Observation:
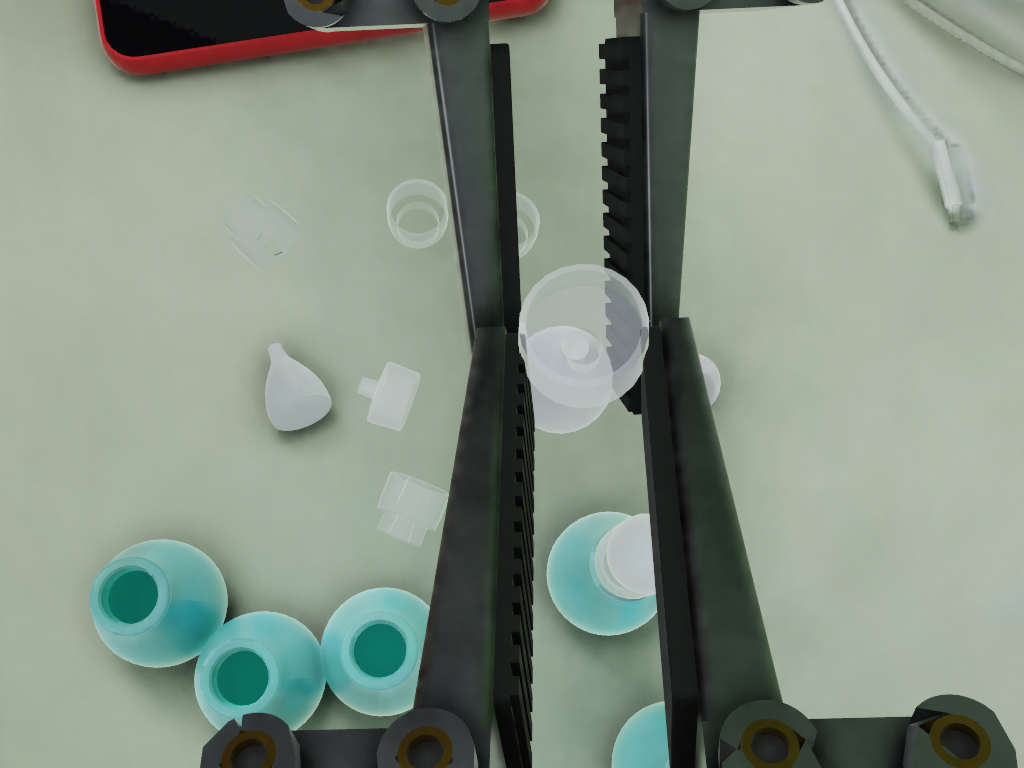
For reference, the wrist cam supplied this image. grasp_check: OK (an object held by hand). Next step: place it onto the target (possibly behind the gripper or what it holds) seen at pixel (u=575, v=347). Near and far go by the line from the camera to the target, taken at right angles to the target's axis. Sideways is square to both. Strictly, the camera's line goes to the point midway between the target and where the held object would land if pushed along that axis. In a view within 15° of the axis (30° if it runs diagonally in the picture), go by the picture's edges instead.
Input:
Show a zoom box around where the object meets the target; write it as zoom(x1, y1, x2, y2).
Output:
zoom(510, 300, 660, 450)
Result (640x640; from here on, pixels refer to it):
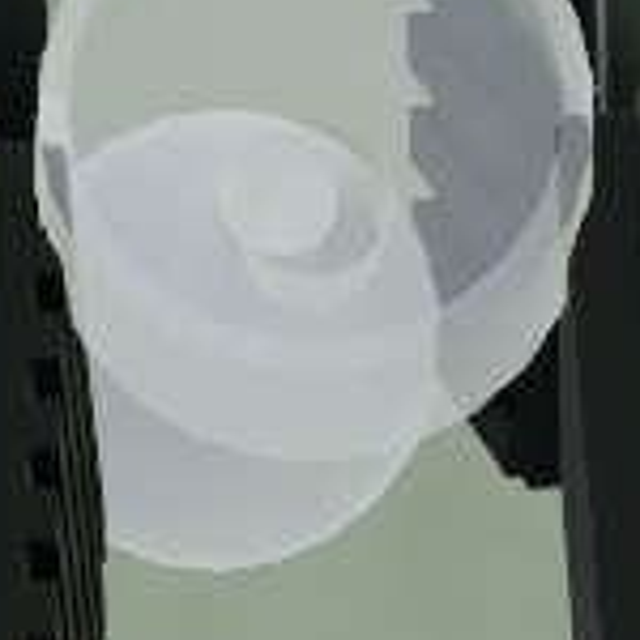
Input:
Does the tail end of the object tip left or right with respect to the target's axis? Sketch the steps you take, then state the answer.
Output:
Leading end at [311, 244]
10 mm back along its center line: [313, 164]
If it were straight, that would be at [348, 171]
The difference has a component of 34.3 px left
At about 28.0 px/mm, that's 34.3 / 28.0 = 1.2 mm
Its tail end leans asin(1.2 / 10) = 7° that way, so its leading end points right
Answer: left
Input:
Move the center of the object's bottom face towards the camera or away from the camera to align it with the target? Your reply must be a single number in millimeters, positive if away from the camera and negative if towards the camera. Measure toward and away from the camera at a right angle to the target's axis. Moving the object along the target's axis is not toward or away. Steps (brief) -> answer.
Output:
Leading end at [311, 244], target at [280, 200]
Gap along the axis ≈ 8.2 mm
Pushed straight on, it lands at [284, 299]
Its miss has a component of 87.0 px towards the camera
Scale that way ≈ 24.26 px/mm
Offset = 87.0 / 24.26 = 3.6 mm
Answer: +3.6
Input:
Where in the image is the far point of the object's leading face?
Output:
[341, 182]
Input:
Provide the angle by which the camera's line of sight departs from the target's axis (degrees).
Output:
17
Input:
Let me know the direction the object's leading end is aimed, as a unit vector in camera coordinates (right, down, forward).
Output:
[0.05, 0.26, 0.96]
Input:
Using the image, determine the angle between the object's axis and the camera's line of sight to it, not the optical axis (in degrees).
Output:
17
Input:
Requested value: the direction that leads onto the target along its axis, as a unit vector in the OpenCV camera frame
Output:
[-0.07, 0.24, 0.97]
